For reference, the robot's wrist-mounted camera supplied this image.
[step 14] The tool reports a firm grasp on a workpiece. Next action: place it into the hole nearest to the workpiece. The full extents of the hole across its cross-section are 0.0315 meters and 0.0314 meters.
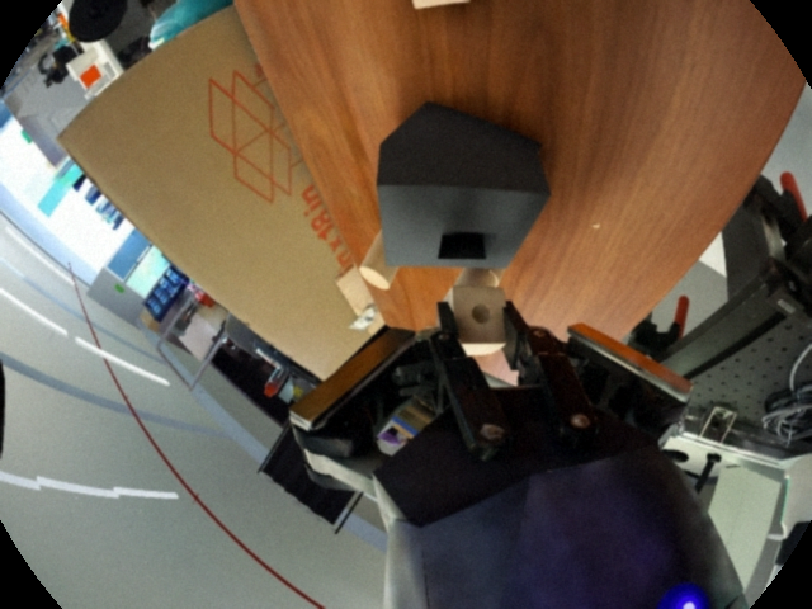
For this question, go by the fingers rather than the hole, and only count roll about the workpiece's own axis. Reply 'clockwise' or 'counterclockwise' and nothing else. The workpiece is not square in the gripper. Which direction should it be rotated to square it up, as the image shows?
counterclockwise
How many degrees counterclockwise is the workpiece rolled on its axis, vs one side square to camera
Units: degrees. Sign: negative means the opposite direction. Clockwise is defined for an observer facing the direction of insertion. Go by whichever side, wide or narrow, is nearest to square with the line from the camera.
-19
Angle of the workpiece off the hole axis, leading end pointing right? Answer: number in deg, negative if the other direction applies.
0
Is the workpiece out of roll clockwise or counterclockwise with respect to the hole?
Clockwise
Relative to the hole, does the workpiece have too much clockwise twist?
Yes.
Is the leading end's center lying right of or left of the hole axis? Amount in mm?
Right, 0.3 mm
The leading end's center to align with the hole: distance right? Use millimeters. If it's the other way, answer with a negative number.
-0.3
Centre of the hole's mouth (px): (466, 246)
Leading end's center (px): (470, 296)
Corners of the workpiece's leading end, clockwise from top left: (451, 284), (504, 287), (486, 306), (439, 304)
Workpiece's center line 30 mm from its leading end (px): (474, 349)
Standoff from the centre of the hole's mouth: 31.4 mm
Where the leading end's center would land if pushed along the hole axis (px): (466, 247)
